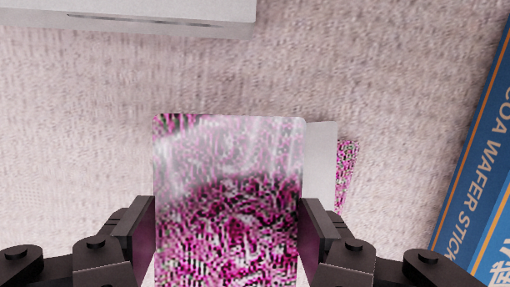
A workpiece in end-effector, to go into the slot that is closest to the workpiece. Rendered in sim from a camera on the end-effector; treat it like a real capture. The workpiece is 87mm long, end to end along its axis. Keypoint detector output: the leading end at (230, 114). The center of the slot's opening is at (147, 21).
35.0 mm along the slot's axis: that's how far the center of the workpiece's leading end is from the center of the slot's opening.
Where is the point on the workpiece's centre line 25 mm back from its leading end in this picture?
(228, 179)
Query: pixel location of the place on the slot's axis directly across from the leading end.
(142, 111)
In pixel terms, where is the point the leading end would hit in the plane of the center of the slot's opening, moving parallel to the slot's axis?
(235, 20)
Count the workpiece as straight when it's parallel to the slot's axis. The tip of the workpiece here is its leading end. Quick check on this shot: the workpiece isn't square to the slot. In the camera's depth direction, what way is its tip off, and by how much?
Toward the camera, 13°
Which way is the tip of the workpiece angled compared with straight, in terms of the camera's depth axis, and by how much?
Toward the camera, 13°
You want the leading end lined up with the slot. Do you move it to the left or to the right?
left
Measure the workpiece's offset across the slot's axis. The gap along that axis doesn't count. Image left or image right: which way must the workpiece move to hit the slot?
Image left
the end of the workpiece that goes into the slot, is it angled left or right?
left
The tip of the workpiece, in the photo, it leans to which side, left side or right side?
left
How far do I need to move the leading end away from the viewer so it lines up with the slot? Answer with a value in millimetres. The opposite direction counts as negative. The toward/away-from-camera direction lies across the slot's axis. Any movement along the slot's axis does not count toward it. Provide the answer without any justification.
11.2
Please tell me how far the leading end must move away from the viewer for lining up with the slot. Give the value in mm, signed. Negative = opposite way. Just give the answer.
11.2
